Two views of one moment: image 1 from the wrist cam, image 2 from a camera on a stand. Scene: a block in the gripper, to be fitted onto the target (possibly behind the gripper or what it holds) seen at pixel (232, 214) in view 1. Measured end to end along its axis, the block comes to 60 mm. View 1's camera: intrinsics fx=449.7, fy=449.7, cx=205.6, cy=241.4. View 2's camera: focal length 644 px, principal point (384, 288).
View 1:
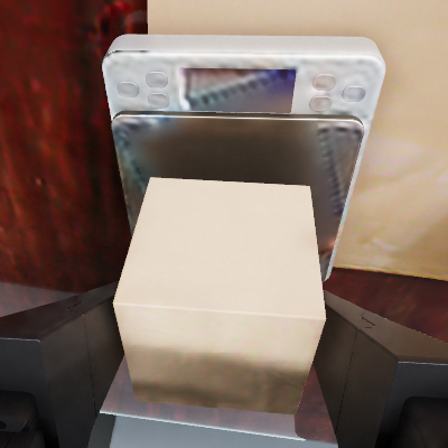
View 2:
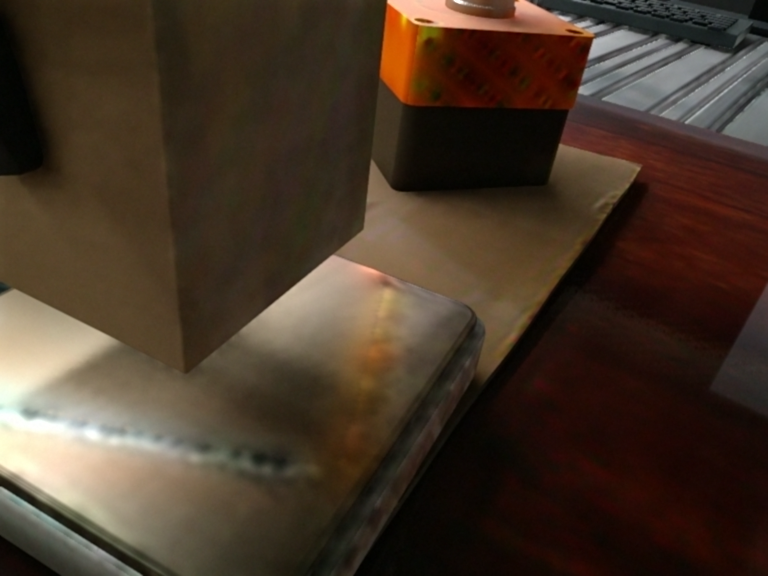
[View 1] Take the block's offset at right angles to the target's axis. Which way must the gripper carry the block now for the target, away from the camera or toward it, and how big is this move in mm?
Away from the camera, 7.2 mm.
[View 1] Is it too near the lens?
Yes
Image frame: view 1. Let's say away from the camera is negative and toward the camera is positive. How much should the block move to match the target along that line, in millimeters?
-7.2 mm
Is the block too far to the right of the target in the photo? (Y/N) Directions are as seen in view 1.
N
